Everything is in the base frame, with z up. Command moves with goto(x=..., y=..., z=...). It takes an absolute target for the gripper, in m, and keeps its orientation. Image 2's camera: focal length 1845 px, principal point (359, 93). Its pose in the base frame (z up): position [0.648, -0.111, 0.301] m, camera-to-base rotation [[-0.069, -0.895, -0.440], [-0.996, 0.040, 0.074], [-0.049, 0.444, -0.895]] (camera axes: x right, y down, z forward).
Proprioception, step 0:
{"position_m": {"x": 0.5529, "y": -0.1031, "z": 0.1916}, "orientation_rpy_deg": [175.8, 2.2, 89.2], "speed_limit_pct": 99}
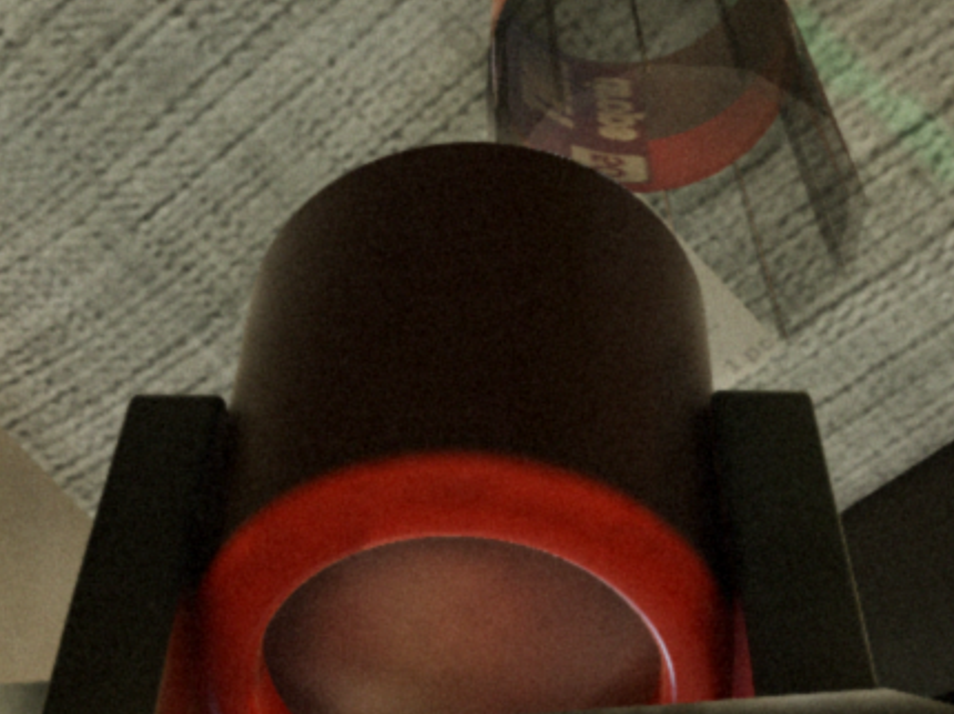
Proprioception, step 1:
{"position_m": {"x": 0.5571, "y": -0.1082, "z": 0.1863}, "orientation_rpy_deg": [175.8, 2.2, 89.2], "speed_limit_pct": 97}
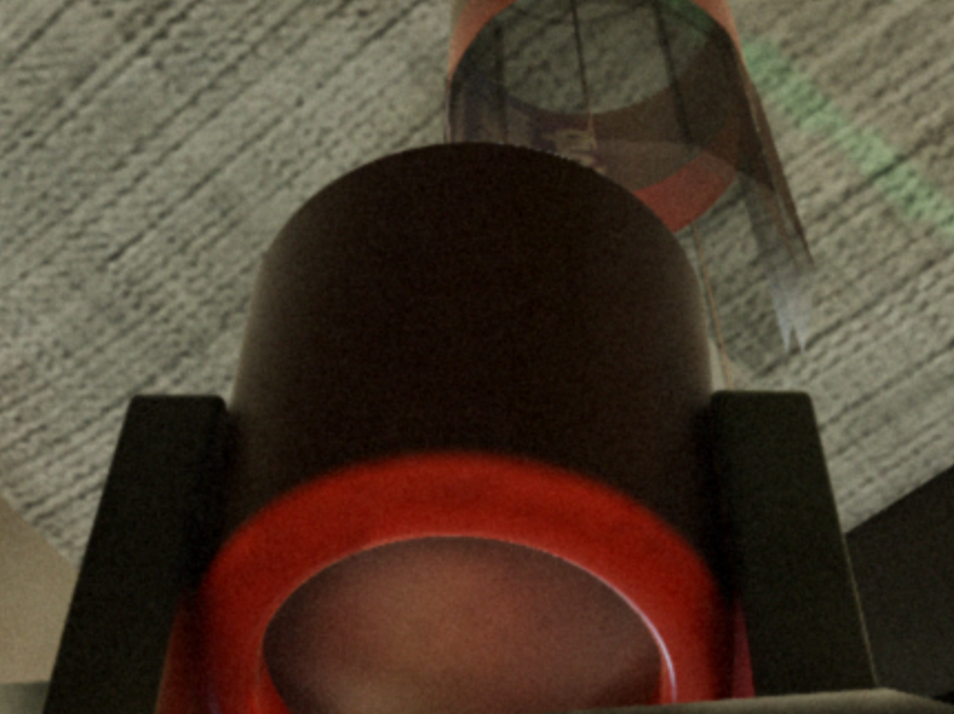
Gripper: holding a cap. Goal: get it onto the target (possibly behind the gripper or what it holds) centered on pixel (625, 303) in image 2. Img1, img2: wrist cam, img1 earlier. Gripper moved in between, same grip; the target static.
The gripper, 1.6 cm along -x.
goto(x=0.5411, y=-0.1082, z=0.1863)

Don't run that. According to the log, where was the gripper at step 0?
{"x": 0.5529, "y": -0.1031, "z": 0.1916}

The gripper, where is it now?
{"x": 0.5571, "y": -0.1082, "z": 0.1863}
